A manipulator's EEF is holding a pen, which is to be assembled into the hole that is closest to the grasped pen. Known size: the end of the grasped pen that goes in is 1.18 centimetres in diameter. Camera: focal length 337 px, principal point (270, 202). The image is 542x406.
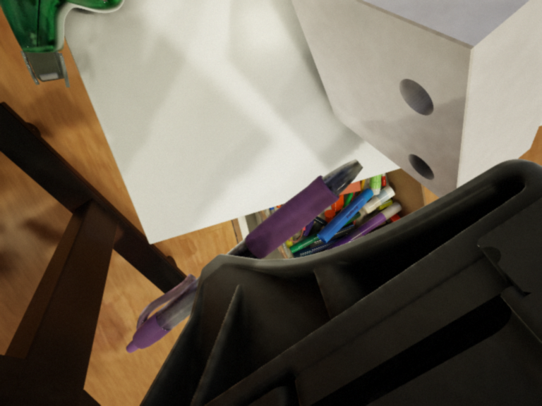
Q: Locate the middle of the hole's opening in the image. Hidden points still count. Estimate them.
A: (415, 97)
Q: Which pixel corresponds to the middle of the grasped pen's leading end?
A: (359, 162)
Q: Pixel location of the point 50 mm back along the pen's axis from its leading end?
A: (261, 242)
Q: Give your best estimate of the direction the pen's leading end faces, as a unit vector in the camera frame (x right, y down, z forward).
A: [0.72, -0.61, -0.32]
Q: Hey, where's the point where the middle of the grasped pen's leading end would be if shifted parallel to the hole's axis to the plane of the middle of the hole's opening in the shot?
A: (421, 110)
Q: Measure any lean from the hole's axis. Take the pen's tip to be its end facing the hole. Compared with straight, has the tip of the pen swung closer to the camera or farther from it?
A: closer
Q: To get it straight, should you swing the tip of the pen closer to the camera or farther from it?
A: farther
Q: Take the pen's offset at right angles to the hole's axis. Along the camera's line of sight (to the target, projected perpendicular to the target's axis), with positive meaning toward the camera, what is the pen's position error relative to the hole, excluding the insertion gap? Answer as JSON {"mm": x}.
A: {"mm": -3.1}
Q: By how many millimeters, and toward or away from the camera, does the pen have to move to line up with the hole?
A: 3.1 mm toward the camera.
